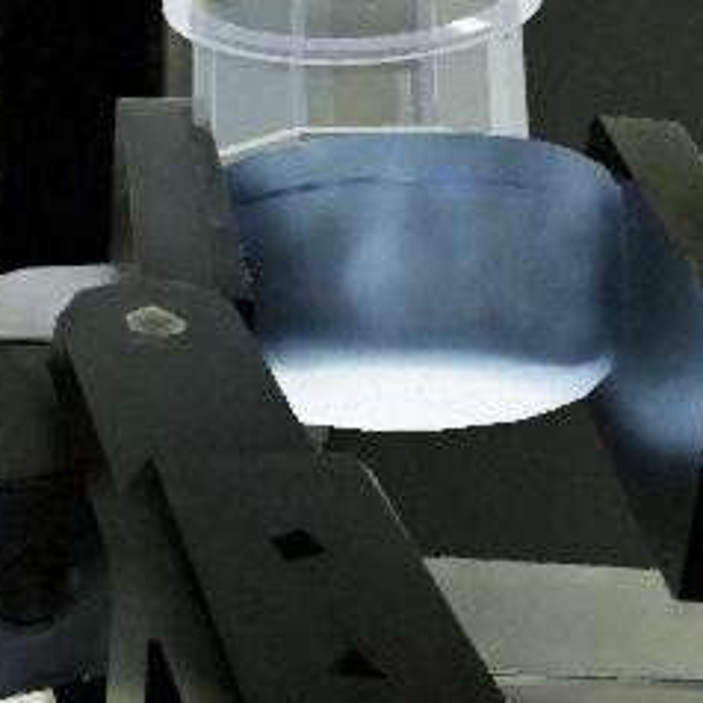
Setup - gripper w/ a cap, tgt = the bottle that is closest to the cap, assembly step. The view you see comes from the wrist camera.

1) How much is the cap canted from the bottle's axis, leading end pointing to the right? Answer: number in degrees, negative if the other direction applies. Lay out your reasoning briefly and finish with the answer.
Leading end at (401,193)
10 mm back along its center line: (405,318)
If it were straight, that would be at (405,319)
The difference has a component of 0.2 px to the right
At about 13.2 px/mm, that's 0.2 / 13.2 = 0.0 mm
Its rear end leans asin(0.0 / 10) = 0° that way
=> 0
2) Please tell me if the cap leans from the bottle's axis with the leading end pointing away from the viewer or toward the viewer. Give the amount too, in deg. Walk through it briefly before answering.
Leading end at (401,193)
10 mm back along its center line: (405,318)
If it were straight, that would be at (405,319)
The difference has a component of 1.3 px toward the viewer
At about 2.55 px/mm, that's 1.3 / 2.55 = 0.5 mm
Its rear end leans asin(0.5 / 10) = 3° that way, so its leading end points away from the viewer
=> 3 deg away
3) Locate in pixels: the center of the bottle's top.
(358,174)
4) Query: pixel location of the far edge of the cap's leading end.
(401,251)
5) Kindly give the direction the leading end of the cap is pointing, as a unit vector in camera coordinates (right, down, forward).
[0.02, -0.93, 0.36]
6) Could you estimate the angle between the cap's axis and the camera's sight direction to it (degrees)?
72
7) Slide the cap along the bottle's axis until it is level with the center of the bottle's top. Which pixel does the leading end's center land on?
(400,174)
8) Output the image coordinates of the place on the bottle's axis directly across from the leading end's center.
(358,193)
